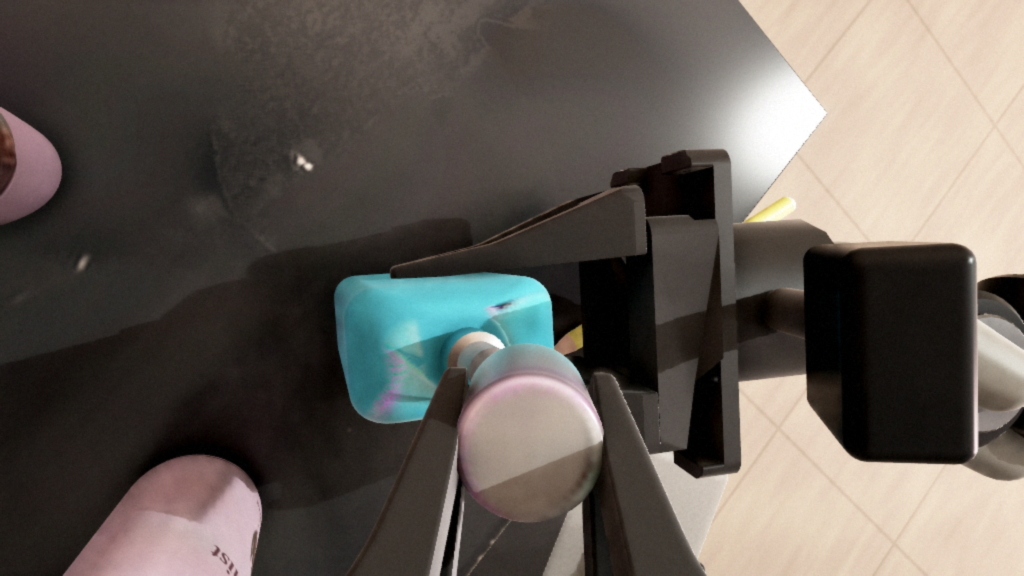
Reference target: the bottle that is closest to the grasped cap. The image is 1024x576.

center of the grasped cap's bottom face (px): (526, 402)
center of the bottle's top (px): (492, 372)
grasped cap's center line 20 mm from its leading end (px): (528, 440)
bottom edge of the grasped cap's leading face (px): (526, 461)
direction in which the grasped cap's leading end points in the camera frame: [0.01, -0.09, 1.00]
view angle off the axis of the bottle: 19°
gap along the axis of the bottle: 19 mm
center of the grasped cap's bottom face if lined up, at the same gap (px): (522, 392)
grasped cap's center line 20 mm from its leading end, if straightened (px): (572, 434)
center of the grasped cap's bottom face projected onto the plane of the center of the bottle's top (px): (496, 381)

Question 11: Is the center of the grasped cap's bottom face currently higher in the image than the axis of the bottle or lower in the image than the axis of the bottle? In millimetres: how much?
lower, 2 mm

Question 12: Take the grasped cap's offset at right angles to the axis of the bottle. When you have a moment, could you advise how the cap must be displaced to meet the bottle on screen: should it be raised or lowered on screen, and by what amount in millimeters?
Raised, 2 mm

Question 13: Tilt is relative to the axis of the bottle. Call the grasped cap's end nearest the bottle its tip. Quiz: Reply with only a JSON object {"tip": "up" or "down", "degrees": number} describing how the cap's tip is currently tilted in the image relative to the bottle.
{"tip": "up", "degrees": 2}

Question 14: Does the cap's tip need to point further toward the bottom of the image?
Yes

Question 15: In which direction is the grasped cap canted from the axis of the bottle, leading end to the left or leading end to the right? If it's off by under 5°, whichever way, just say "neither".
right

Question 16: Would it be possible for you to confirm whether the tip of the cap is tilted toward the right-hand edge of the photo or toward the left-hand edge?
It is tilted toward the right-hand edge.

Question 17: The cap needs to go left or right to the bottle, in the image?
Left

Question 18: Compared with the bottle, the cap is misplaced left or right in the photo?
Right
